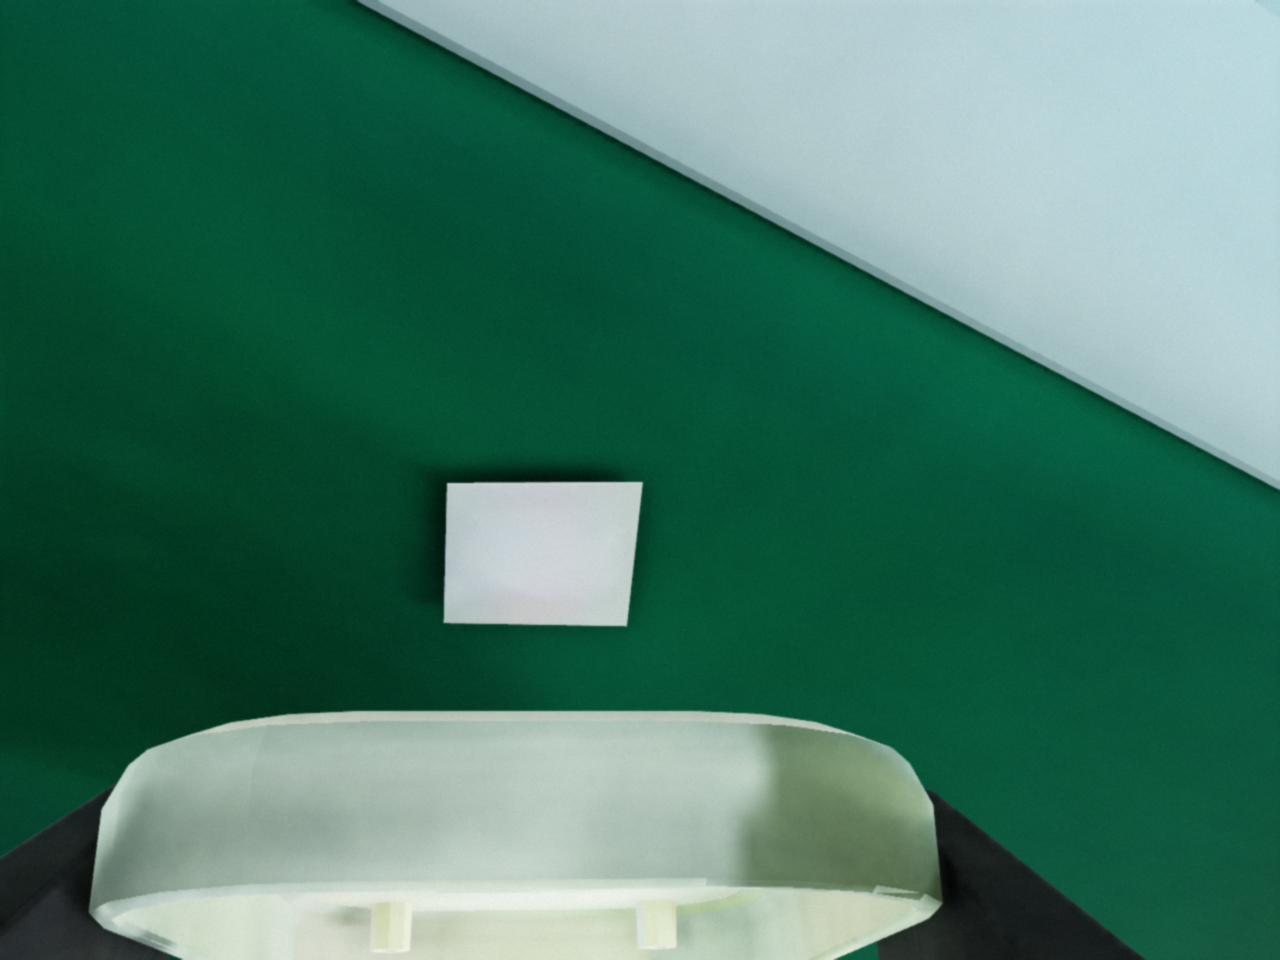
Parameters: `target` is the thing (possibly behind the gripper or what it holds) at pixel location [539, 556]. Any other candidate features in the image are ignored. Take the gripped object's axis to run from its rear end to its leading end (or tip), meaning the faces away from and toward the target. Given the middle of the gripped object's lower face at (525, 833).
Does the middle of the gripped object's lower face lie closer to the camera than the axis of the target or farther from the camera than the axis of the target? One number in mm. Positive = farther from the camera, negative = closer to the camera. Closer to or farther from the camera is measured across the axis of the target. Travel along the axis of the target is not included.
-7

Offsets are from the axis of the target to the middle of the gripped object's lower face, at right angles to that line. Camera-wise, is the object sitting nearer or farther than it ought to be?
nearer

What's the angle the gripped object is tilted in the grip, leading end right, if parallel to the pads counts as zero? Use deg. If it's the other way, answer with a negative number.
-1

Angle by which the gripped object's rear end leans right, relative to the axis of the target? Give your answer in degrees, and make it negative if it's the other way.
1

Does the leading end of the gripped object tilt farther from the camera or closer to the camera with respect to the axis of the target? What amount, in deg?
Closer, 29 deg

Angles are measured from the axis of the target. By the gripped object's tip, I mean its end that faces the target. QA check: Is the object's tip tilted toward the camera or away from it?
The tip is tilted 29° toward the camera.

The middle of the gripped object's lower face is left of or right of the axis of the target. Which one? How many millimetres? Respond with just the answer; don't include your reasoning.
Left, 1 mm

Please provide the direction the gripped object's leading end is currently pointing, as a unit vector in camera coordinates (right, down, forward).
[-0.02, -0.92, 0.39]

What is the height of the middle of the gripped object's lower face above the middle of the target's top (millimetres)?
47 mm

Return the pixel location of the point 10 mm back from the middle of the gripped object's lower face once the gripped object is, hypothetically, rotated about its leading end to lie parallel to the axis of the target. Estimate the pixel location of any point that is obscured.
(523, 929)

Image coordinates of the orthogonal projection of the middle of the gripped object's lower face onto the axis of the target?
(530, 884)
